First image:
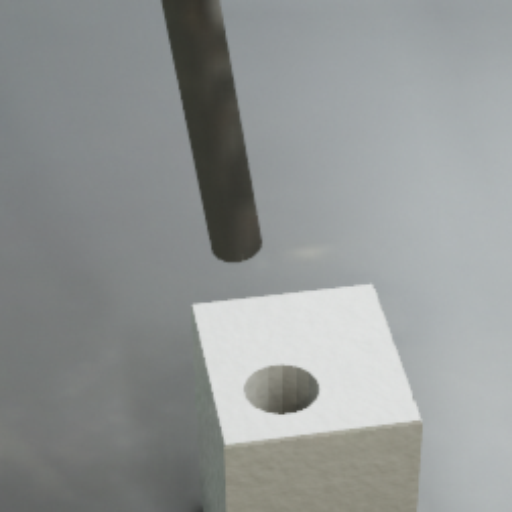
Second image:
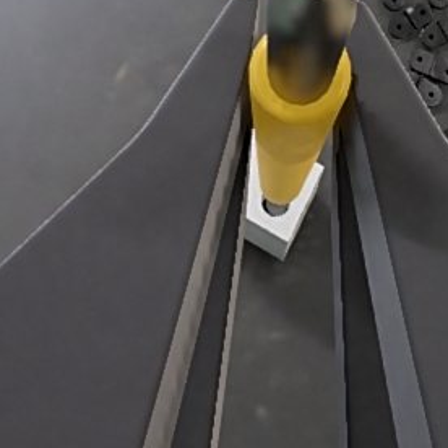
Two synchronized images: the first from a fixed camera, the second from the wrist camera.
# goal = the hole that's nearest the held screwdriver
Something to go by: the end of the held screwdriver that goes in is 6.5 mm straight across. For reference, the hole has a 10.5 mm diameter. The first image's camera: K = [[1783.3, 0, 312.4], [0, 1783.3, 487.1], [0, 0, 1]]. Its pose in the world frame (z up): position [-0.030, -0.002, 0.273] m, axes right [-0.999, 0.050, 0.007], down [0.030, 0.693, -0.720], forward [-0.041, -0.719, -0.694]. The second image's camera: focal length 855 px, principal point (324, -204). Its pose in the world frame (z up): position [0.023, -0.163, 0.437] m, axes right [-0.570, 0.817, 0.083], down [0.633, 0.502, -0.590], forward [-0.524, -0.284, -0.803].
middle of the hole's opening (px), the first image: (281, 389)
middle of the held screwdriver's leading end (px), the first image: (237, 249)
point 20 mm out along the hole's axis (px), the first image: (280, 274)
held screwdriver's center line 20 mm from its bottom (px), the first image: (213, 120)
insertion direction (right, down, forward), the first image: [-0.01, 0.72, 0.69]
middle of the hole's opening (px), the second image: (275, 200)
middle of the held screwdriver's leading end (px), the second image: (277, 205)
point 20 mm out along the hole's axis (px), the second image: (278, 187)
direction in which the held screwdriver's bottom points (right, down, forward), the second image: [-0.06, 0.48, 0.88]
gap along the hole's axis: 26.8 mm
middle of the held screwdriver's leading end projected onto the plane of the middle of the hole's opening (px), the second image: (274, 221)
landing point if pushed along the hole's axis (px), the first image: (241, 406)

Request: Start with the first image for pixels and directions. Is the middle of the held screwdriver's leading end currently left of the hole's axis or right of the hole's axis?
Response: left

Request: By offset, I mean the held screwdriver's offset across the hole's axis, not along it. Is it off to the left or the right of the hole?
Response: left

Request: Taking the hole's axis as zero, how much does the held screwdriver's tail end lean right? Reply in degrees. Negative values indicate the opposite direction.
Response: -7

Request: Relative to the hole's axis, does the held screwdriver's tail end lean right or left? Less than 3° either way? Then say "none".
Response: left

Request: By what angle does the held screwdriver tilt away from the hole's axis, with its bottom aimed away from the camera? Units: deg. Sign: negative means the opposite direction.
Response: +3

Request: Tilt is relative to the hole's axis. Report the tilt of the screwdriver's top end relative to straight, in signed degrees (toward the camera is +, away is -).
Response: +3°

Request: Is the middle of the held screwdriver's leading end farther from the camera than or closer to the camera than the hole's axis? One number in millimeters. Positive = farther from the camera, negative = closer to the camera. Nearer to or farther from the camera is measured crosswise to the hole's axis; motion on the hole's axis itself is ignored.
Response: -3.5

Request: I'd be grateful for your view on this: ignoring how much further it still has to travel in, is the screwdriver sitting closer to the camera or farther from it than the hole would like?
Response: closer
